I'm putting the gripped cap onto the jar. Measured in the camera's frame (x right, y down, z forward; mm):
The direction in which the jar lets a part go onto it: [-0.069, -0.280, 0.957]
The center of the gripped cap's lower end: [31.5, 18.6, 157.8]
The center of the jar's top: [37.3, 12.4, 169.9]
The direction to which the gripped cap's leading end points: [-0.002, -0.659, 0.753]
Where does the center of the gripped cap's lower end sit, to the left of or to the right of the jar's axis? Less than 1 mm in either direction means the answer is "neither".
left
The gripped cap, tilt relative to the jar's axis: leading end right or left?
right
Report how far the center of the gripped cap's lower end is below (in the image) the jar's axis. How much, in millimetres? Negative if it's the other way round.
+2.5
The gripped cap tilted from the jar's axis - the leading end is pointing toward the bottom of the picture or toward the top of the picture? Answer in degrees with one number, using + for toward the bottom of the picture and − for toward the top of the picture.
-25
